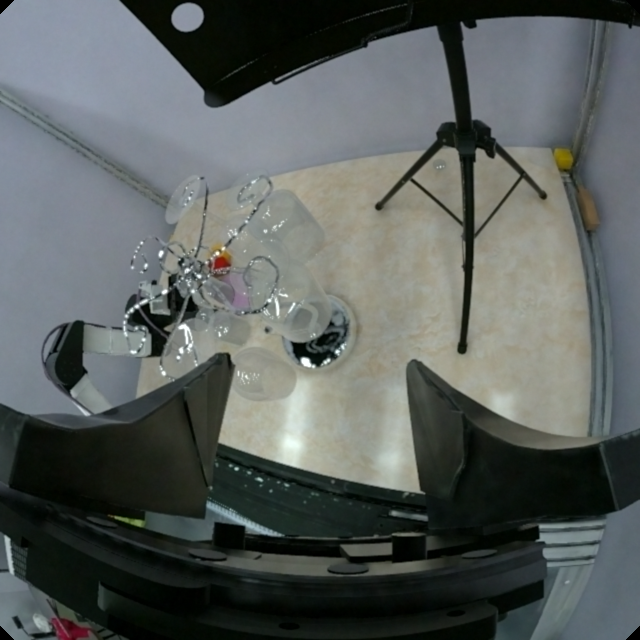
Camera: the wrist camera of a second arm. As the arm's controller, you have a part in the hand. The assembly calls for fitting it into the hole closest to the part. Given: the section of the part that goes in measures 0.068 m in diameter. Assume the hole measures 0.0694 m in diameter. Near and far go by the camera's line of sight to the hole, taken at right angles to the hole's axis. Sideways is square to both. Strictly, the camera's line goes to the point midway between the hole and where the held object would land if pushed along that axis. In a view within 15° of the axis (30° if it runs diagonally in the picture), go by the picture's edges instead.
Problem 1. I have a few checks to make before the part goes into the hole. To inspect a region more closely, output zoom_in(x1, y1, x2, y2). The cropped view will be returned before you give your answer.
zoom_in(160, 230, 260, 330)
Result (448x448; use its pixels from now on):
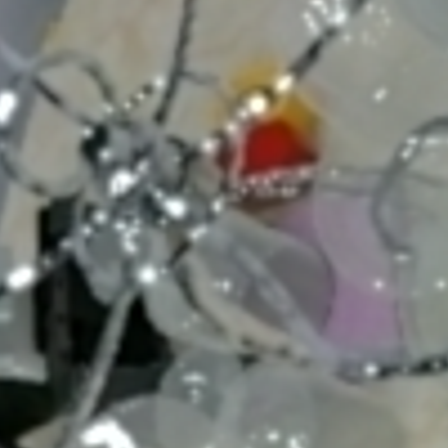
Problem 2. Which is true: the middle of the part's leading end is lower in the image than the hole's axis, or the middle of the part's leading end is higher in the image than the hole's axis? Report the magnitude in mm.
Hard to tell from this view: probably between 6 mm higher and 5 mm lower. A closer look or another angle would help.
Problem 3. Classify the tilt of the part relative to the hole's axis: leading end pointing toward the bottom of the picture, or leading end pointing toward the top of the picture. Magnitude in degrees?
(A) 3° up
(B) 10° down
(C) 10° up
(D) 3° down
A
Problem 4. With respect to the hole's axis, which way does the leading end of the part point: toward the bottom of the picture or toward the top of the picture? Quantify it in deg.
3° up
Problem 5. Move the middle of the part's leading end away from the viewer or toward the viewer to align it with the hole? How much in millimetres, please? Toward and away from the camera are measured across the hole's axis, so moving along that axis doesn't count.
Unclear from this view: somewhere between 9 mm toward and 6 mm away. I'd look again from closer, or from another side.
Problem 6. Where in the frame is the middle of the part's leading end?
[282, 304]
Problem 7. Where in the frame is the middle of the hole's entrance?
[284, 305]
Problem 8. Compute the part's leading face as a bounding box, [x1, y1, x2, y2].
[237, 242, 330, 367]
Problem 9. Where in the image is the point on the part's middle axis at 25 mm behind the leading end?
[250, 292]
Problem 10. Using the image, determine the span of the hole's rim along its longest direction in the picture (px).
131
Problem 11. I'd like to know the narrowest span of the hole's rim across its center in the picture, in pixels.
88
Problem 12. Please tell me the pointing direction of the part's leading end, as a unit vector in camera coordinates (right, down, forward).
[0.42, 0.20, 0.88]
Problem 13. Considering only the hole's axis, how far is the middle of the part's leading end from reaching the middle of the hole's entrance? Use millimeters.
Unclear from this far: roughly 0 to 64 mm. A closer look would help.
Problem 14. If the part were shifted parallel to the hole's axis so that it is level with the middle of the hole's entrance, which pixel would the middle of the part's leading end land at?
[285, 305]
